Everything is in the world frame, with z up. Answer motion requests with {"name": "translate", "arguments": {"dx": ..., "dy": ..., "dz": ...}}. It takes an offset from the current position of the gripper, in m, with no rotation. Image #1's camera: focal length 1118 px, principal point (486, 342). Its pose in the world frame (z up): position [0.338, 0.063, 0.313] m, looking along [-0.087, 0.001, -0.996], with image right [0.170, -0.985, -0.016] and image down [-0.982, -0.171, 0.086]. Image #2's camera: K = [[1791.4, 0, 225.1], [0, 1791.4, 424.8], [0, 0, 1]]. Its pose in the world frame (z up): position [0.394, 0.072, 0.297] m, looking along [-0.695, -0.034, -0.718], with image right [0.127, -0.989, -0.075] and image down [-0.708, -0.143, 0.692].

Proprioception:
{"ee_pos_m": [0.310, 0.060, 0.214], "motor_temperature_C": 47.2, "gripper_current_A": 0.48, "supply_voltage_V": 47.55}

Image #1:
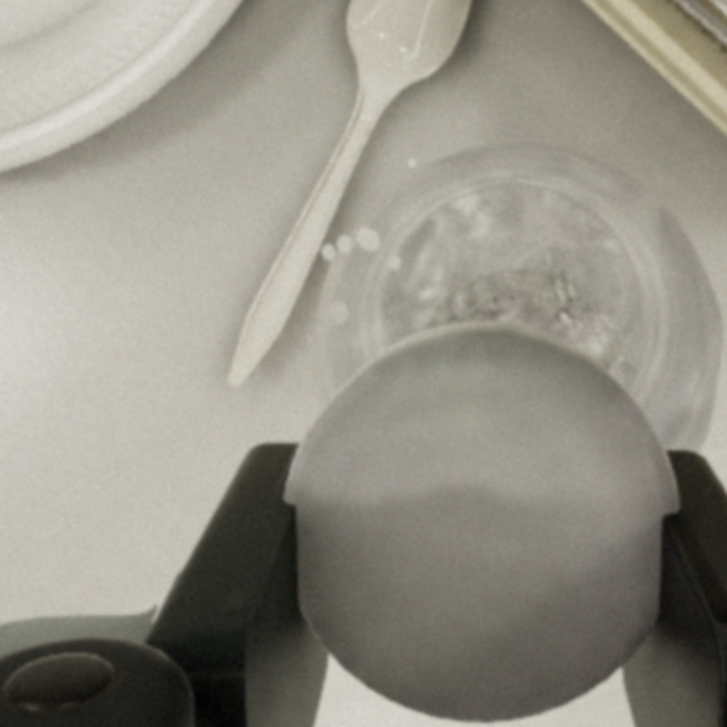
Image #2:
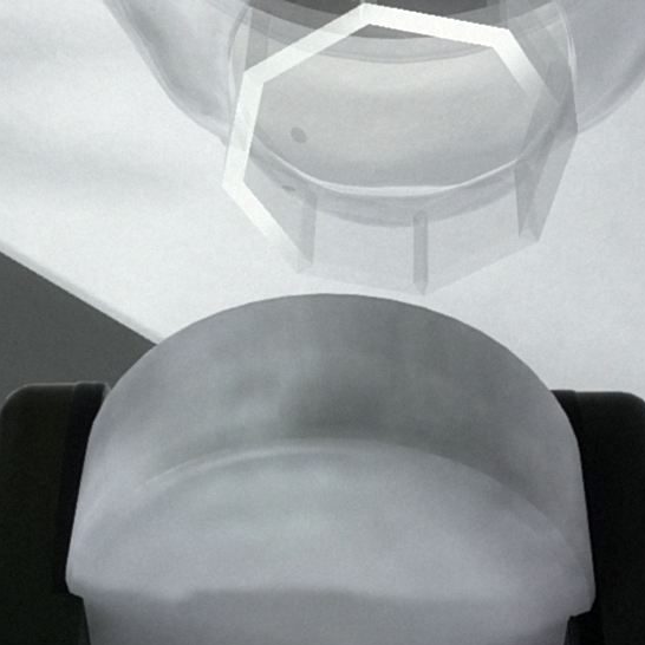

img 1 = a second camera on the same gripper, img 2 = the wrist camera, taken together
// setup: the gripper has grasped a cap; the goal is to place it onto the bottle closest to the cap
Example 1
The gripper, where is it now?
[0.310, 0.060, 0.214]
